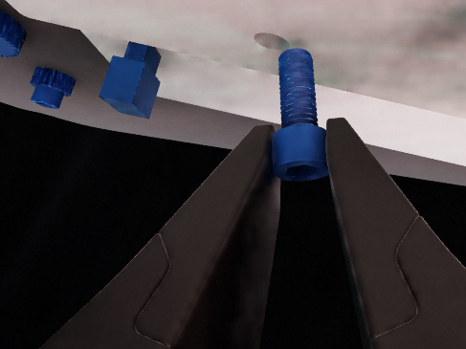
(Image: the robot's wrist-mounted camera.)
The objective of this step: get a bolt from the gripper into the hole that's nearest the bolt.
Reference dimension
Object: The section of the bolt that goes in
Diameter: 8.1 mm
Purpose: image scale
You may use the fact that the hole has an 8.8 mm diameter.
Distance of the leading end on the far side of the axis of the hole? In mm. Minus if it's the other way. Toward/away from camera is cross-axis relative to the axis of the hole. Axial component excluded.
-7.2
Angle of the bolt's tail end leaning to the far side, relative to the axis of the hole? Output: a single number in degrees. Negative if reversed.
-13.5
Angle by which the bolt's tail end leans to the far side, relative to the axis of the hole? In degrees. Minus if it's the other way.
-13.5
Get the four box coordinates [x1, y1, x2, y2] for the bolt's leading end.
[278, 48, 312, 68]
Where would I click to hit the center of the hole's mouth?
(271,42)
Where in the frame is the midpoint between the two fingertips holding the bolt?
(305,131)
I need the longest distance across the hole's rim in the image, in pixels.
36 px
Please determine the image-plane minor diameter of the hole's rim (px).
15 px
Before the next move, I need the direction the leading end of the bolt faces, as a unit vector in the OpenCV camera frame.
[-0.06, -0.90, 0.43]
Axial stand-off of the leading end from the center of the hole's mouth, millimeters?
5.8 mm
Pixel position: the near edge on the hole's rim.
(272,34)
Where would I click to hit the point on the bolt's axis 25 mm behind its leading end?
(301,156)
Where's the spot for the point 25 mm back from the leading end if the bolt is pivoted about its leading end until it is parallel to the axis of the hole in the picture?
(272,161)
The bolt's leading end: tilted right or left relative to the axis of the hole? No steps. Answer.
Left
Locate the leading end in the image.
(295,58)
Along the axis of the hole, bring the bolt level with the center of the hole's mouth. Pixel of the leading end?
(300,36)
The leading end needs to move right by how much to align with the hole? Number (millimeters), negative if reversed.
-6.6
